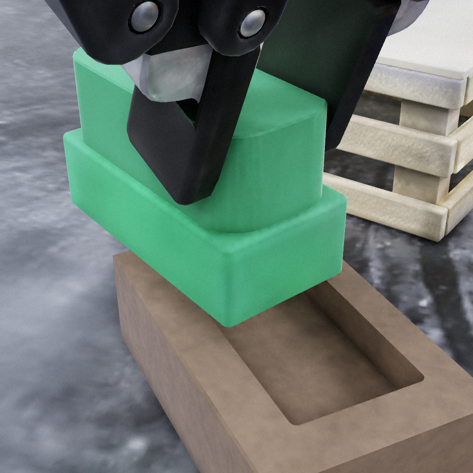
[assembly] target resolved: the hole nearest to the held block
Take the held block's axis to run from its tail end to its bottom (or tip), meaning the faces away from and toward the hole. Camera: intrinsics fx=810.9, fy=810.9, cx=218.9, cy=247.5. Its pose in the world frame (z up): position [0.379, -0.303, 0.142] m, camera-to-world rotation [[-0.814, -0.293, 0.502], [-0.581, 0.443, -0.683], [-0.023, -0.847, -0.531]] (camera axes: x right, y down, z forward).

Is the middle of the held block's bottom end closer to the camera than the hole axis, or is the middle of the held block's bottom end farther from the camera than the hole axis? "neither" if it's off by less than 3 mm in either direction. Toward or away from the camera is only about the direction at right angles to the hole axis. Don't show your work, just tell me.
farther
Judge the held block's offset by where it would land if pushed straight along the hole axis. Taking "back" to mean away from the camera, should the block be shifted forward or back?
forward
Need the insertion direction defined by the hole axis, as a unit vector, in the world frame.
[0.00, 0.00, -1.00]
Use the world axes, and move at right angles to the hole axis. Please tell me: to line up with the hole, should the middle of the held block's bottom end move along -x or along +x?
-x
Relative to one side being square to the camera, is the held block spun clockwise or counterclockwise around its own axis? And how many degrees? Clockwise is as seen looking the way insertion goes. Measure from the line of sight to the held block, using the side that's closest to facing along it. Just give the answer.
counterclockwise, 35 deg
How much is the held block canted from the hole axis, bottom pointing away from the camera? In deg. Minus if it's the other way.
1
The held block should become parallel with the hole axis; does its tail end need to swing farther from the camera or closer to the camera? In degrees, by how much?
farther, 1 deg
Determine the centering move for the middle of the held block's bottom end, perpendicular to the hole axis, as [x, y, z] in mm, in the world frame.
[-20.2, -7.2, 0.0]
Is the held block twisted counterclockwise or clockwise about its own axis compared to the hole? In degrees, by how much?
counterclockwise, 13 deg
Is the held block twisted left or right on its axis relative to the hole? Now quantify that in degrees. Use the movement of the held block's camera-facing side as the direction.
right, 13 deg
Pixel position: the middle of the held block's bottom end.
(197,233)
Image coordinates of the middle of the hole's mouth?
(287,317)
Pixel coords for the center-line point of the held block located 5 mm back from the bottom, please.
(196,215)
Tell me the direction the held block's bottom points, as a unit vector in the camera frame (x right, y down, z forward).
[0.02, 0.83, 0.55]
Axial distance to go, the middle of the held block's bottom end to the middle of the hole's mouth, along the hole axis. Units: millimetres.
19.9 mm
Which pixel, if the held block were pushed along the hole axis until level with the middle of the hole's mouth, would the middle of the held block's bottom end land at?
(200,304)
